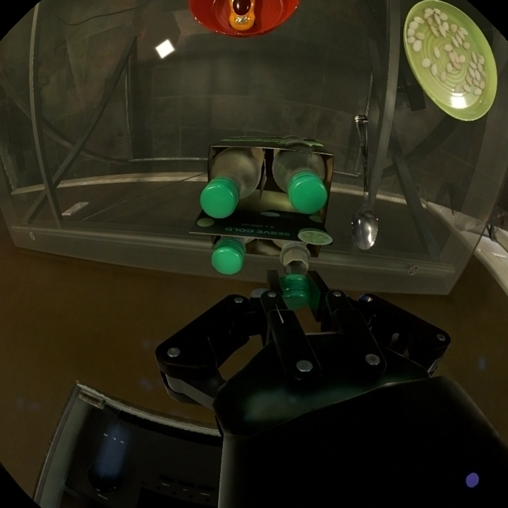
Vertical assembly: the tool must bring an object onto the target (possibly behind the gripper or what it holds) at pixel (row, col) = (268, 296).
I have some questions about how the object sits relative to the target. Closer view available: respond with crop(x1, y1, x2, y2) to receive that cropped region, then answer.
crop(240, 210, 340, 310)
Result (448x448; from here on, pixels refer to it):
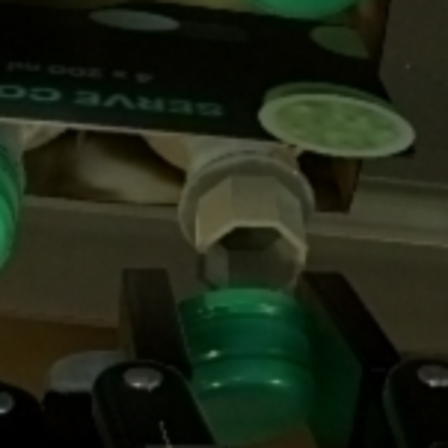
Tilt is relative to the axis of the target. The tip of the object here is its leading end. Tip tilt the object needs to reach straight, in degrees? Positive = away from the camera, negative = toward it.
+19°
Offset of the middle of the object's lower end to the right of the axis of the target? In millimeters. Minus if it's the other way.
-4.4
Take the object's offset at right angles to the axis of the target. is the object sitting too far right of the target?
no
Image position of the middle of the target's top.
[251, 263]
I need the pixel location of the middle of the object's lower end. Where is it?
[229, 324]
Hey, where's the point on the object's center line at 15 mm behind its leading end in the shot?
[237, 406]
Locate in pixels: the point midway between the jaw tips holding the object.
[229, 321]
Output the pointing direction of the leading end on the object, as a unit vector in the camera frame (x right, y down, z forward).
[0.00, -0.81, 0.58]
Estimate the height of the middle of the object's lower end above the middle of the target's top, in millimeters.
15.7 mm
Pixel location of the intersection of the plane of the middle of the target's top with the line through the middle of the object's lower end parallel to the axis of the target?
[226, 264]
